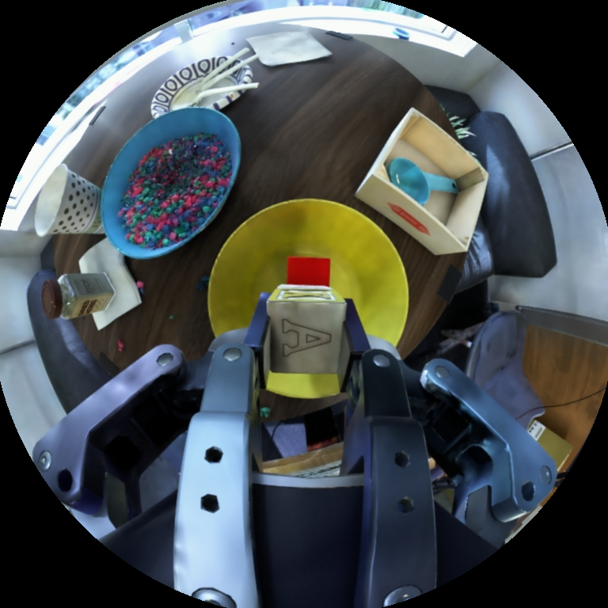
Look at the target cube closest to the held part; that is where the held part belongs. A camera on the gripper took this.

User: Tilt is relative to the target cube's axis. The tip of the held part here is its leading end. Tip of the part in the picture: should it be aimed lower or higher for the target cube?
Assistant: lower

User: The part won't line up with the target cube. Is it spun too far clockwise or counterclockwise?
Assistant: It's spun 1.8° too far counterclockwise.

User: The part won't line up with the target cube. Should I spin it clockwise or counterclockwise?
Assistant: Spin it 1.8° clockwise.

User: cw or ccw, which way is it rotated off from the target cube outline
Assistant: ccw

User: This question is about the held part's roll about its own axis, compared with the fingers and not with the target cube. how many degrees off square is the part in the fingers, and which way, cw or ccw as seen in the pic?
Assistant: 3.1° ccw

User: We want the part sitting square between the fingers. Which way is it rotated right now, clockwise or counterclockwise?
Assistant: Right now it's rotated counterclockwise, by 3.1°.

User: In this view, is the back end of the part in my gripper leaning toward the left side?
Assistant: Yes

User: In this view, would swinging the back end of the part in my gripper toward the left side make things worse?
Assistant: Yes
